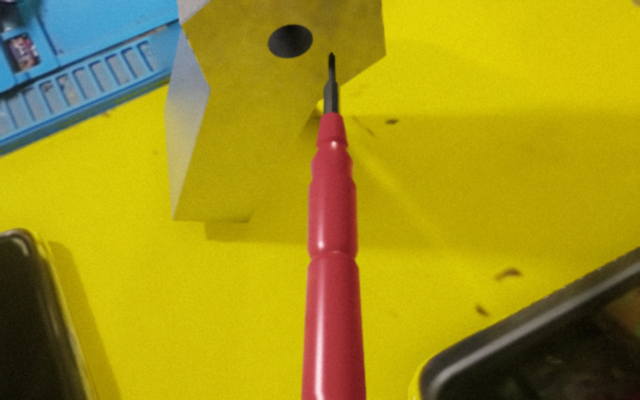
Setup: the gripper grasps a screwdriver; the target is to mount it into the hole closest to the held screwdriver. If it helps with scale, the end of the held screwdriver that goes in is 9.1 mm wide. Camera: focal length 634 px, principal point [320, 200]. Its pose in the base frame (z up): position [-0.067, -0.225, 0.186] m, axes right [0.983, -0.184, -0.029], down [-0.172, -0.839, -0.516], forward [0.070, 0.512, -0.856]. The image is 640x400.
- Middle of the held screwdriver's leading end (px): [331, 51]
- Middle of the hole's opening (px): [290, 41]
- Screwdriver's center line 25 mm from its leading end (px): [332, 138]
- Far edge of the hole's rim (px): [294, 57]
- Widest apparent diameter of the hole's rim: 46 px
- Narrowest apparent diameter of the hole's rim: 33 px
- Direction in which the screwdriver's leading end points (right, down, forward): [0.00, -0.86, 0.51]
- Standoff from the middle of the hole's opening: 2.0 mm
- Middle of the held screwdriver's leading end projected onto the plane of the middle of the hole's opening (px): [329, 45]
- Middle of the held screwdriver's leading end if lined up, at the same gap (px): [291, 48]
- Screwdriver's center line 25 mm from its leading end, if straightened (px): [354, 135]
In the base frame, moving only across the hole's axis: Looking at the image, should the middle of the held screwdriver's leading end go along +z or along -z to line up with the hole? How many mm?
3.2 mm +z
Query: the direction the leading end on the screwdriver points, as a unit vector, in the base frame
[0.19, 0.98, 0.01]
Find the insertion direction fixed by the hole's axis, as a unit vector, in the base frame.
[0.00, 1.00, 0.00]
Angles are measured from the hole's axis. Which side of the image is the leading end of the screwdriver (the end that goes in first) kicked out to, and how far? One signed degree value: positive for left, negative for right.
-11°
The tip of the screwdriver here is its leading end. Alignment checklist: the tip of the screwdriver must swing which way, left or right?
left
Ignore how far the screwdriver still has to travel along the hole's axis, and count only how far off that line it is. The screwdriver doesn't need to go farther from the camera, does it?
No, it doesn't.
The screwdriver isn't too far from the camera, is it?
Yes, it is.
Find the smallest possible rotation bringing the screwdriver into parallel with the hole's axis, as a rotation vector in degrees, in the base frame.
[-1, 0, 11]
